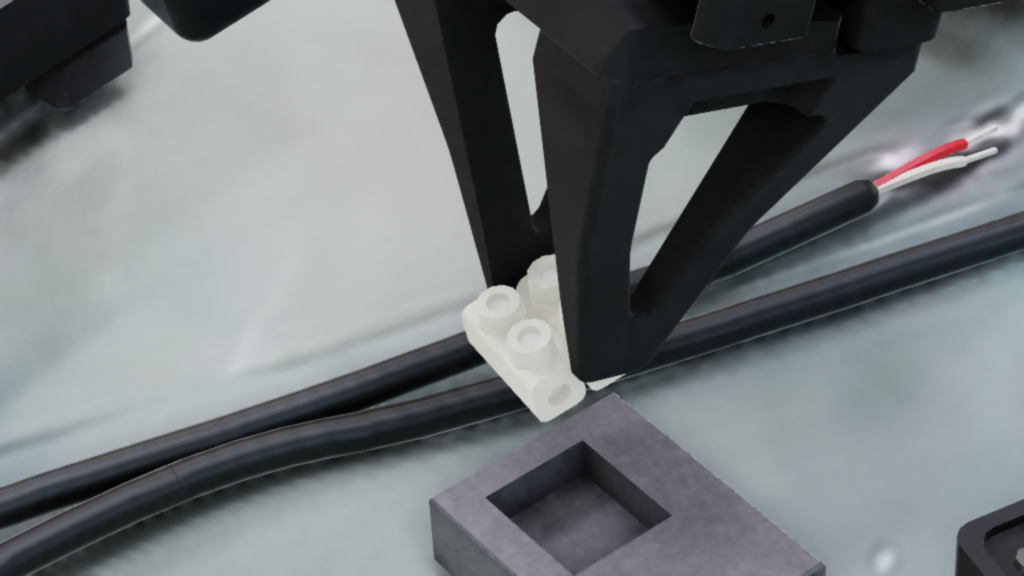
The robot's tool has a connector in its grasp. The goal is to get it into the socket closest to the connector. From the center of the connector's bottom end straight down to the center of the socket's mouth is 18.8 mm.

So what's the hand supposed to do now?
Swing the connector's upper end 8° right and 6° farther from the camera, pivoting on its lower end. Twist it 7° counterclockwise, as seen from its upper end. Move the connector 3.0 mm right and 18.7 mm closer to the camera. Then guide it straight in.

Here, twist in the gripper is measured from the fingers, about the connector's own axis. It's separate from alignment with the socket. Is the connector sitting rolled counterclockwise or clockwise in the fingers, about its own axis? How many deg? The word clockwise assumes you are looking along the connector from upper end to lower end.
Clockwise, 4°
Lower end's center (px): [554, 357]
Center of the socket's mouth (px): [578, 506]
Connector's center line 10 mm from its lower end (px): [543, 320]
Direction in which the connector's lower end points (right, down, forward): [0.19, 0.66, 0.72]
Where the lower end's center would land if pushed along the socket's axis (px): [558, 433]
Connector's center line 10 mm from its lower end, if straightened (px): [552, 315]
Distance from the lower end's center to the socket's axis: 18.9 mm
